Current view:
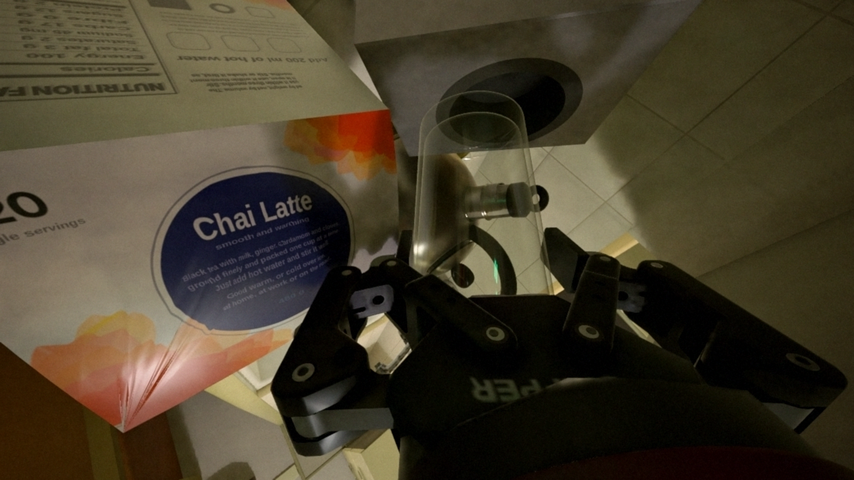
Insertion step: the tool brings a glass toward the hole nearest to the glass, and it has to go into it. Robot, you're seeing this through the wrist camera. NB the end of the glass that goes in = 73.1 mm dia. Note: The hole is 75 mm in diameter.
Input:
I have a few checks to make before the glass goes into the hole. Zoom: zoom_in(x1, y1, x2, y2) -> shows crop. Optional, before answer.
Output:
zoom_in(380, 20, 750, 390)
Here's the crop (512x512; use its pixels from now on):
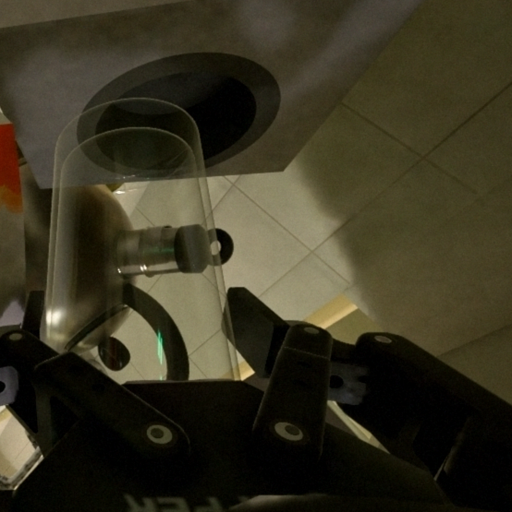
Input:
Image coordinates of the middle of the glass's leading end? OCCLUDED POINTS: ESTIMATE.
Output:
(124, 143)
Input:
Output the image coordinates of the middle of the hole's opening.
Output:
(171, 130)
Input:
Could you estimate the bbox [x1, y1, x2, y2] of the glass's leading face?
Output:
[58, 94, 193, 177]
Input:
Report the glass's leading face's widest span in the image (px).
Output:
137 px
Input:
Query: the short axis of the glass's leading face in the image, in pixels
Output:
80 px
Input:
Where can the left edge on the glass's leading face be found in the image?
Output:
(60, 153)
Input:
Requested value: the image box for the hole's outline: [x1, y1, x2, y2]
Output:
[95, 72, 256, 169]
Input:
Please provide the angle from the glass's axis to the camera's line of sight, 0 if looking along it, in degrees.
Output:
57°
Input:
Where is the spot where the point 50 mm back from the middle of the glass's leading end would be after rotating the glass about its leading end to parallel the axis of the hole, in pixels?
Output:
(126, 240)
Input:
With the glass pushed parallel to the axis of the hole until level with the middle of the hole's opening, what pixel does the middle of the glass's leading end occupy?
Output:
(124, 131)
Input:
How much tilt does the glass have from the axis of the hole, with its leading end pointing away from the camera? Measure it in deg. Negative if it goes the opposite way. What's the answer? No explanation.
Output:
+1
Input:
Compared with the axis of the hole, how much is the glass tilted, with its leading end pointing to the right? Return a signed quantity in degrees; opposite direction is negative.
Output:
-2
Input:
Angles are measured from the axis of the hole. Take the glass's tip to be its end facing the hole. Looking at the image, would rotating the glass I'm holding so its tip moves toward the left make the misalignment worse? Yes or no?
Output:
Yes
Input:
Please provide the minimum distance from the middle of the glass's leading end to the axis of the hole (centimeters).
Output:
2.32 cm
